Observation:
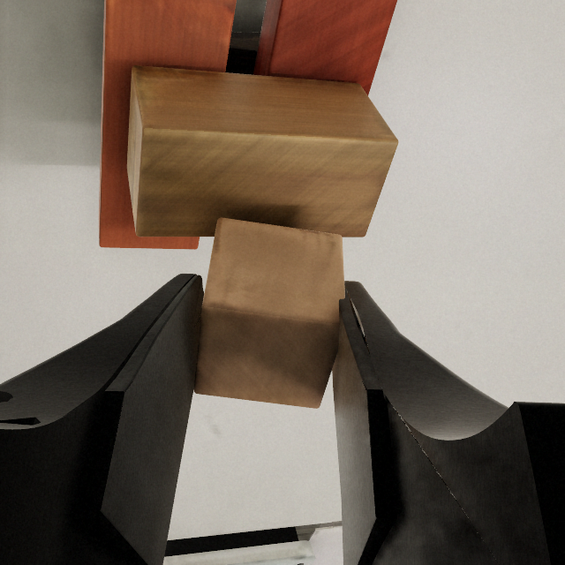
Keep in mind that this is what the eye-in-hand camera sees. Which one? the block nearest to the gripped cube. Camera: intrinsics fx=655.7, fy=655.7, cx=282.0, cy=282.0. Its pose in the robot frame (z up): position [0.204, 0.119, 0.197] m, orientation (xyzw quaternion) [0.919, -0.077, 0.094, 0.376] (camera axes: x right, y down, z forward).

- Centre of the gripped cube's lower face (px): [272, 270]
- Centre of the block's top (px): [267, 190]
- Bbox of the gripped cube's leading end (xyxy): [208, 215, 343, 318]
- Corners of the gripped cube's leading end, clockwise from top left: [218, 215], [343, 233], [319, 318], [208, 303]
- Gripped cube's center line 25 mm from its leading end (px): [266, 347]
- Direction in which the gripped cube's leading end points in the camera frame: [0.04, -0.68, 0.73]
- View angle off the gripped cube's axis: 42°
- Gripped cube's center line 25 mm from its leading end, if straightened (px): [297, 346]
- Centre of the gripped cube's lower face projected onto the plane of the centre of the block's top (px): [266, 252]
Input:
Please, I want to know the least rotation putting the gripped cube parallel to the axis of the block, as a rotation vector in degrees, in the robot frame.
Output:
[2, 15, 0]
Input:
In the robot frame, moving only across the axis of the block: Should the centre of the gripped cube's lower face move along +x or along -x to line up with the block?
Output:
+x
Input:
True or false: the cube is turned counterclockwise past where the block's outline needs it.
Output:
True
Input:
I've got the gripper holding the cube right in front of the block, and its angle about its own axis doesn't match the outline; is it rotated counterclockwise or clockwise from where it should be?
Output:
It's rotated 3° counterclockwise from where it should be.
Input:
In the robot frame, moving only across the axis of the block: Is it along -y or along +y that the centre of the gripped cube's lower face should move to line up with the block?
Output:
+y
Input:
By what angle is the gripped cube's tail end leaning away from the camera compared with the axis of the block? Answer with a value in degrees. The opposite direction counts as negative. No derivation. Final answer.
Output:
-5
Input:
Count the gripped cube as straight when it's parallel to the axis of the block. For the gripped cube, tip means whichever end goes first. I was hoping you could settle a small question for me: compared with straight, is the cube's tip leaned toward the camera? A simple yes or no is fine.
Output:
No
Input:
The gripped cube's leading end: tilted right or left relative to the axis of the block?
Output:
Right
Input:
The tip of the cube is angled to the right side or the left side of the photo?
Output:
It is angled to the right side.
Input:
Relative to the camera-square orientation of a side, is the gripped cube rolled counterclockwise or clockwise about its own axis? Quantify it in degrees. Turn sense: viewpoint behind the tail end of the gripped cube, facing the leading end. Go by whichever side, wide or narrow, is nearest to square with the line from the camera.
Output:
Clockwise, 5°
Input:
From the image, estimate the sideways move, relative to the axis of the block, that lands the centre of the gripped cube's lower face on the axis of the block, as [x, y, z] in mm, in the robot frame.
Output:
[2.1, 19.1, 0.0]
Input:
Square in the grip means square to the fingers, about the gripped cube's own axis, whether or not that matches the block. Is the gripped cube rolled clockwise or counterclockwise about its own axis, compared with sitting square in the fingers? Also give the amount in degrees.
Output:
Clockwise, 8°
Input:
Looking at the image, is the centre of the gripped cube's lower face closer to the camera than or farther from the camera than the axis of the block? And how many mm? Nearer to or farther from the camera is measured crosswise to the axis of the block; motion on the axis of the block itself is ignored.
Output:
Farther, 18.4 mm
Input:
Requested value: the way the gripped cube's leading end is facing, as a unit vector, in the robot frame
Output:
[0.26, -0.03, -0.96]
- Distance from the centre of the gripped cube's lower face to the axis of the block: 19.2 mm
